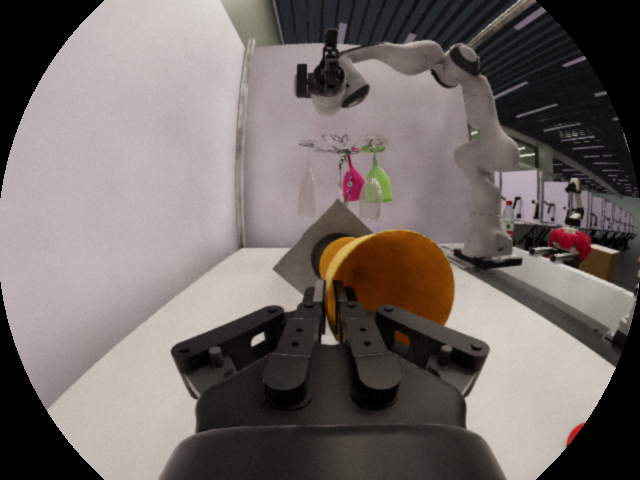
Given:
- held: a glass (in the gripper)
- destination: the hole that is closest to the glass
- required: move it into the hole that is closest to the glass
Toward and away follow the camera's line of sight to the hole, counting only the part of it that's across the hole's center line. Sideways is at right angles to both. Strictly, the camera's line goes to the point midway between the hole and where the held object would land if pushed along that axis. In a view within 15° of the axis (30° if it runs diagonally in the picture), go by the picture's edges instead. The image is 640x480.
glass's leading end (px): (348, 266)
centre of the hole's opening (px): (337, 259)
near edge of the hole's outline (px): (326, 235)
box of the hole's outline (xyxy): [310, 233, 363, 284]
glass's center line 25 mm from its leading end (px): (352, 268)
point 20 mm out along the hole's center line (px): (339, 263)
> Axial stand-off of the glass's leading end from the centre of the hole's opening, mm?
Can't tell exactly at this size: about 0 to 32 mm. A closer look would help.
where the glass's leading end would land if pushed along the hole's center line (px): (345, 260)
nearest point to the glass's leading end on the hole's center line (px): (339, 265)
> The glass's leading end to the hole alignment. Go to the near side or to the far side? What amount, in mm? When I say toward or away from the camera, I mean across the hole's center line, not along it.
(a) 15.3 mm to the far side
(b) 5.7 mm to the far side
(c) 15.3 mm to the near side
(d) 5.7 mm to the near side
d
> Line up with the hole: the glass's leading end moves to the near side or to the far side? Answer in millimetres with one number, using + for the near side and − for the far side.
5.7
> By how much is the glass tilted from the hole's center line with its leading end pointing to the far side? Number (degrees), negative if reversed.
9
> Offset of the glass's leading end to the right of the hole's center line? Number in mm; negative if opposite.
9.8
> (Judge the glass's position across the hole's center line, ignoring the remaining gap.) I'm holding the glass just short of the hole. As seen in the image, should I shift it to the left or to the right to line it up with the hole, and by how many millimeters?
To the left, 9.8 mm
